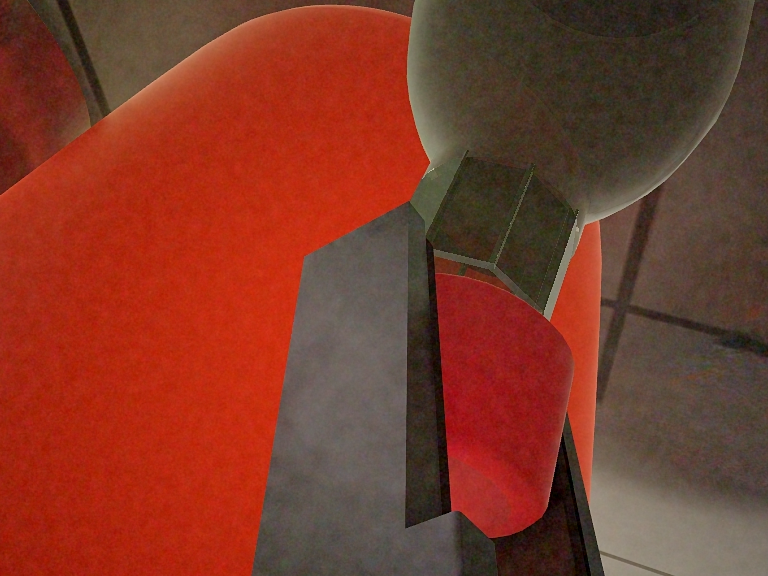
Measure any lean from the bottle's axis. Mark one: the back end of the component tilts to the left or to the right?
right

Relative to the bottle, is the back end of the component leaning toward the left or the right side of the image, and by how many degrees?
Toward the right side, 5 degrees

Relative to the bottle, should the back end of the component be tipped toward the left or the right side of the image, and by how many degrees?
Toward the left side, 5 degrees

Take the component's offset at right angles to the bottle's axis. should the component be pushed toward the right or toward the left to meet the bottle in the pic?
toward the left
